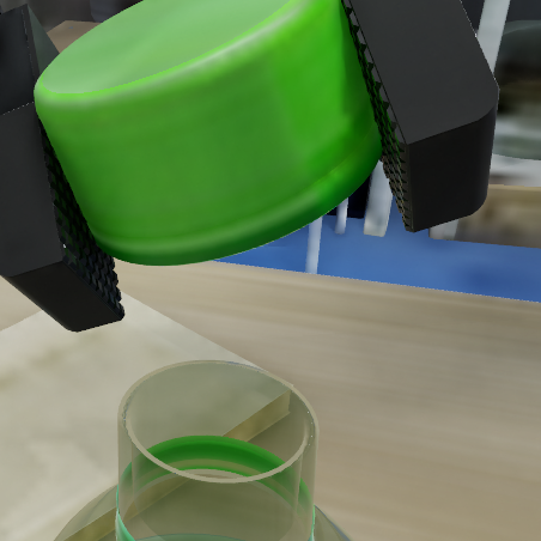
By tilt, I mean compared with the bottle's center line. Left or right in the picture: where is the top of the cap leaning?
Left
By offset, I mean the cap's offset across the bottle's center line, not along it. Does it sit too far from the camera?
No.
